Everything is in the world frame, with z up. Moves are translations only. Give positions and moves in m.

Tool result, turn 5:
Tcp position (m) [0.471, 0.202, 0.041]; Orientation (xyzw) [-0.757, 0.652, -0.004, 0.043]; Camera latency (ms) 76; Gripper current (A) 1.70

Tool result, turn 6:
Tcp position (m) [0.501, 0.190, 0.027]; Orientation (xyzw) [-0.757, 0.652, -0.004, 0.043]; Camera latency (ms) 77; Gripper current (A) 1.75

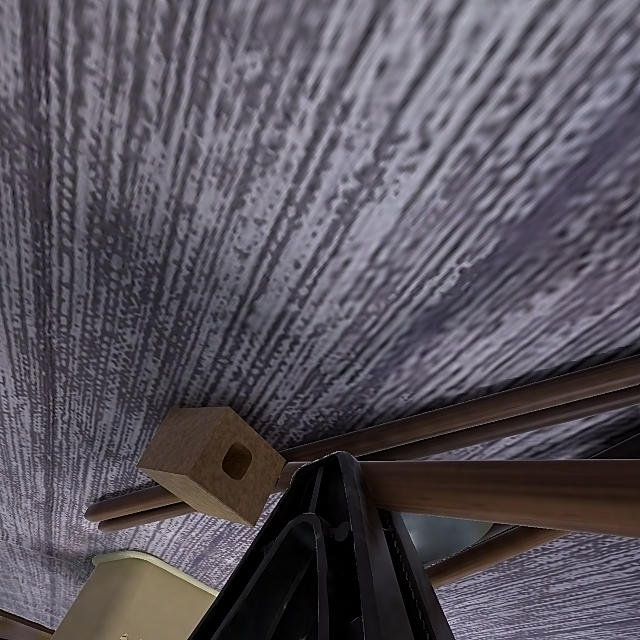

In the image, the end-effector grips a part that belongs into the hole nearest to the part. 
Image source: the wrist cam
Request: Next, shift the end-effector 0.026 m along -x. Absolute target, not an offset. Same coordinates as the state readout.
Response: [0.475, 0.190, 0.027]
